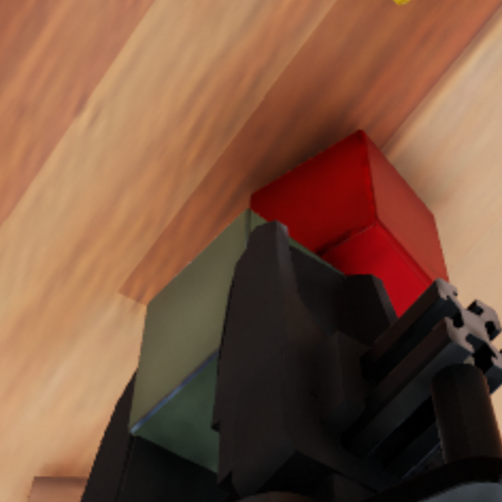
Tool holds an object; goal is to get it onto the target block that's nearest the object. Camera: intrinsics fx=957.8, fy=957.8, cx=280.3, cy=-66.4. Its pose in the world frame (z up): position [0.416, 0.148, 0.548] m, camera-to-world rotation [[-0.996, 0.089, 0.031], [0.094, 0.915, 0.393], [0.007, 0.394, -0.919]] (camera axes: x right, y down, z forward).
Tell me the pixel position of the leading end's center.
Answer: x=257, y=295

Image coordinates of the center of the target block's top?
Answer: x=352, y=305

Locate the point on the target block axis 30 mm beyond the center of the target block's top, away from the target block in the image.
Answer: x=366, y=444

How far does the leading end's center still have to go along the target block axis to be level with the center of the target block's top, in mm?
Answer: 3.9 mm

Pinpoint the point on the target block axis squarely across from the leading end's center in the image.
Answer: x=354, y=321

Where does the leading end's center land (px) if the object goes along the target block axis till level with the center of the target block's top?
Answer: x=257, y=279

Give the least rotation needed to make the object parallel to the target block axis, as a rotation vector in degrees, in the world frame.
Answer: [-1, 1, 0]

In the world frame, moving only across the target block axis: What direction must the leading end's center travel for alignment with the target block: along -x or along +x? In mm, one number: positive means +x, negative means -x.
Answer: -17.5

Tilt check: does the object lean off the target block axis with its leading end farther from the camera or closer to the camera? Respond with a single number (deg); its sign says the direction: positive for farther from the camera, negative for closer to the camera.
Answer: 1

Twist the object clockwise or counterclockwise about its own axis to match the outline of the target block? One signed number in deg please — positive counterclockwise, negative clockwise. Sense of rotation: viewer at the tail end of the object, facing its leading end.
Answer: -13

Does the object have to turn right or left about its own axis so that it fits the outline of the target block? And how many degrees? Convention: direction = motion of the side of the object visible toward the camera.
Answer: right, 13°

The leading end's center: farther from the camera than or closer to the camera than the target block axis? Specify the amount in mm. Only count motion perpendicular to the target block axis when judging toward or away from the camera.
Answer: closer, 7.2 mm

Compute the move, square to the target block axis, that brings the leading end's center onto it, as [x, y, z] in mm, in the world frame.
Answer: [-17.5, 8.1, 0.0]
